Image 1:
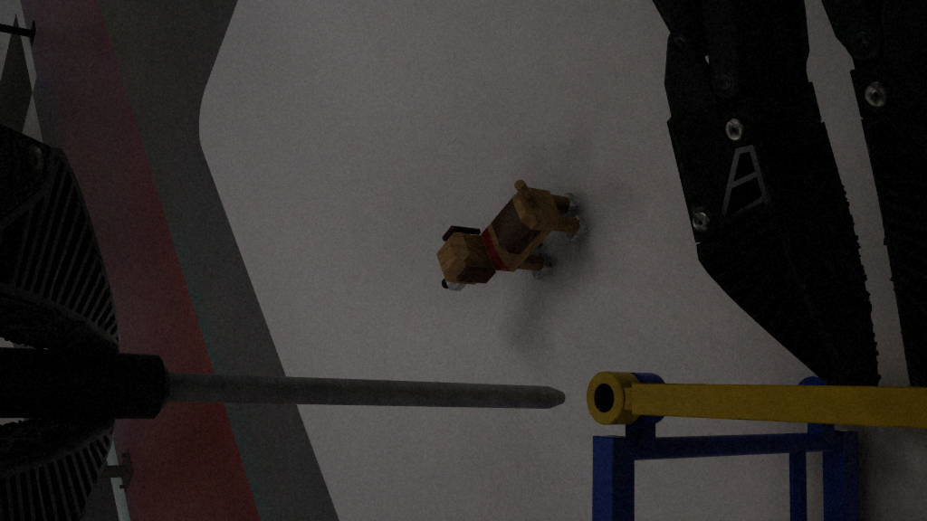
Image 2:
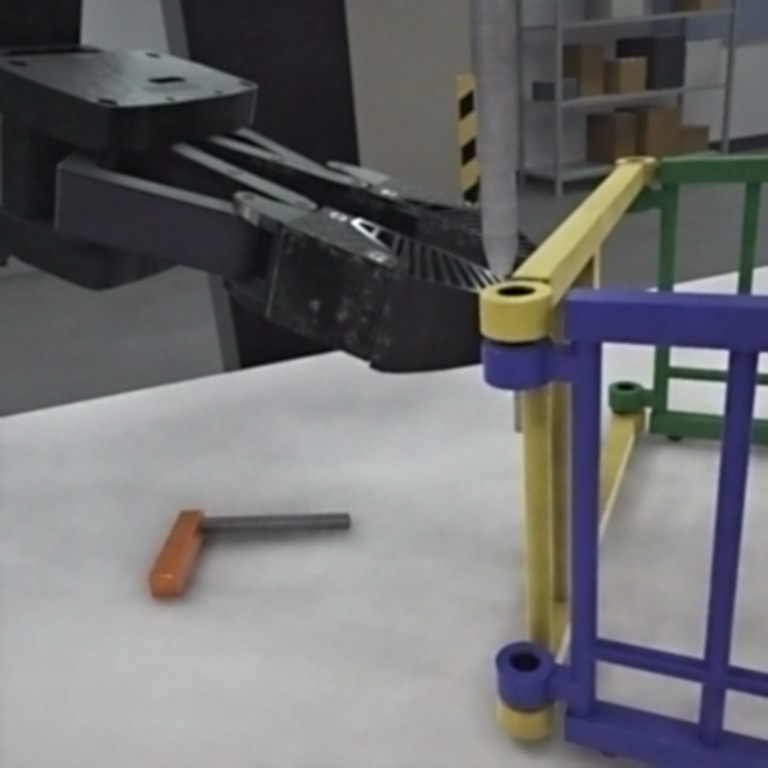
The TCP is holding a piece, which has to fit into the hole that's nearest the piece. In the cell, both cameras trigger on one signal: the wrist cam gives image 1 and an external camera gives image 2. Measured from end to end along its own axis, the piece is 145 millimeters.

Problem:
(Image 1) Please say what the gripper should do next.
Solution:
Shift the piece 10.0 mm toward the camera. Then push it straight in.
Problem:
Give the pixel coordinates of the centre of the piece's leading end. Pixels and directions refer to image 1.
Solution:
(560, 397)
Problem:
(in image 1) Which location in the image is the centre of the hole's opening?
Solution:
(603, 397)
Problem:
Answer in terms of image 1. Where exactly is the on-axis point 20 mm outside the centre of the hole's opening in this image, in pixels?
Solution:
(545, 397)
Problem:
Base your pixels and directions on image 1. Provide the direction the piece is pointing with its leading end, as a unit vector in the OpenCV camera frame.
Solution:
[0.80, 0.10, 0.60]
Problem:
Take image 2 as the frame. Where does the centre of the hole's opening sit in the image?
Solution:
(516, 291)
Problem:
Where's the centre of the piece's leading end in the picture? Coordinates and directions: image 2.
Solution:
(501, 273)
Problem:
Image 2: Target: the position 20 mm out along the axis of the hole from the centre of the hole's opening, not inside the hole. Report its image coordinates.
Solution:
(513, 186)
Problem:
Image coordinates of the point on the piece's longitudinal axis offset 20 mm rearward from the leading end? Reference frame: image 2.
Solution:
(497, 159)
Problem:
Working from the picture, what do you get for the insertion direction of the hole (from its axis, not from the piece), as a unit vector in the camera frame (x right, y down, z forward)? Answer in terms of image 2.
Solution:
[0.09, 0.92, 0.38]
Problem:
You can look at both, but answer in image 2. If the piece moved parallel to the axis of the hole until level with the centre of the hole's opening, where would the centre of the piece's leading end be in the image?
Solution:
(502, 306)
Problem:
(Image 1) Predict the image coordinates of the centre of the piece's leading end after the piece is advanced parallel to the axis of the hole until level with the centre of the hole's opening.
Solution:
(578, 397)
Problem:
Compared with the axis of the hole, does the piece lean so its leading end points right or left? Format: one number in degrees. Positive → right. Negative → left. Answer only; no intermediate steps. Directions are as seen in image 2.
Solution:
1
